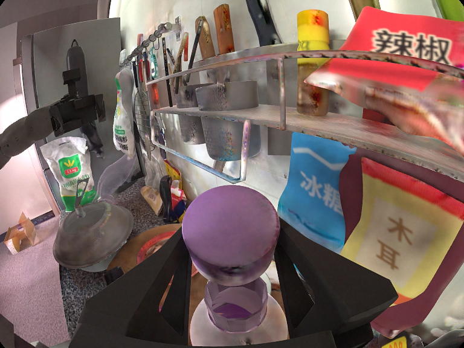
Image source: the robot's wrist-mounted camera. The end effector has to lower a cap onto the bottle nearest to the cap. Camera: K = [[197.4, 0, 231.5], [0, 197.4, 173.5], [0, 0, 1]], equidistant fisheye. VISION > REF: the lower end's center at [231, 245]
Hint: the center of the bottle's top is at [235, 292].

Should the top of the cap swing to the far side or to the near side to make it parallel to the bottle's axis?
far side
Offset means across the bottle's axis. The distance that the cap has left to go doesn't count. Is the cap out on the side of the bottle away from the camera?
Yes
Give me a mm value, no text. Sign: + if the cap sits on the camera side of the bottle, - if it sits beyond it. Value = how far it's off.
-12.1
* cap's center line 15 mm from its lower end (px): [231, 233]
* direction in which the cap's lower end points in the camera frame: [0.02, 0.72, 0.70]
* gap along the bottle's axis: 34.7 mm
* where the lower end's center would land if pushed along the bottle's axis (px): [234, 278]
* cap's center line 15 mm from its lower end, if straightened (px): [230, 226]
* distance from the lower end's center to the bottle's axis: 12.1 mm
